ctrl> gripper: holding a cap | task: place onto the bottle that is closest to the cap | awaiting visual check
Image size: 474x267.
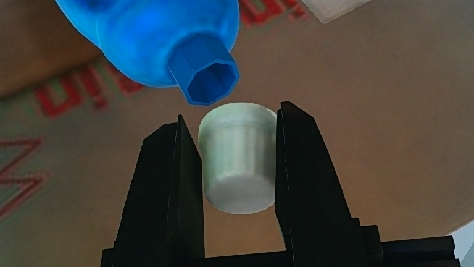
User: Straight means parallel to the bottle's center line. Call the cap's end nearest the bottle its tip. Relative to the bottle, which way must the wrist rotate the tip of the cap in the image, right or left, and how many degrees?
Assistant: Left, 24 degrees
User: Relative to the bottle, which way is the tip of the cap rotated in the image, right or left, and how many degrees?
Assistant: Right, 24 degrees
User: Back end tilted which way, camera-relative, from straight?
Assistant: Toward the camera.
